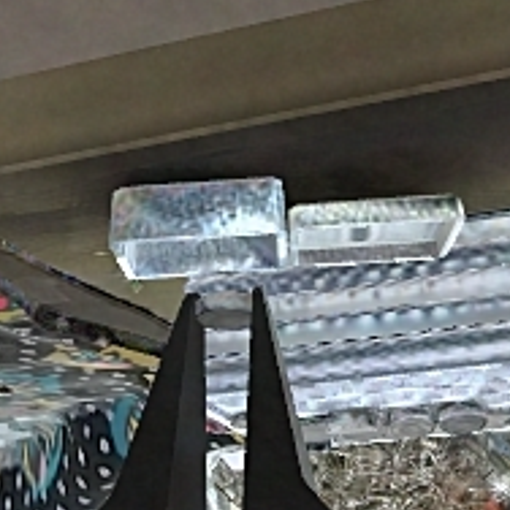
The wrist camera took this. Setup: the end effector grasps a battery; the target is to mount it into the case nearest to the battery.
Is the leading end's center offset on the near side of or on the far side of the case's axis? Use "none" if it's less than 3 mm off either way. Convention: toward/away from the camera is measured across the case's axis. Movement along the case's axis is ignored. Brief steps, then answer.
Leading end at x=229, y=299, case at x=202, y=256
Gap along the axis ≈ 5.8 mm
Pushed straight in, it lands at x=228, y=263
Its miss has a component of 8.6 px to the far side
Scale that way ≈ 2.14 px/mm
Offset = 8.6 / 2.14 = 4.0 mm
Answer: far side
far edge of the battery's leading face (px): x=229, y=311
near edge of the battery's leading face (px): x=230, y=287
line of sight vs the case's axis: 70°
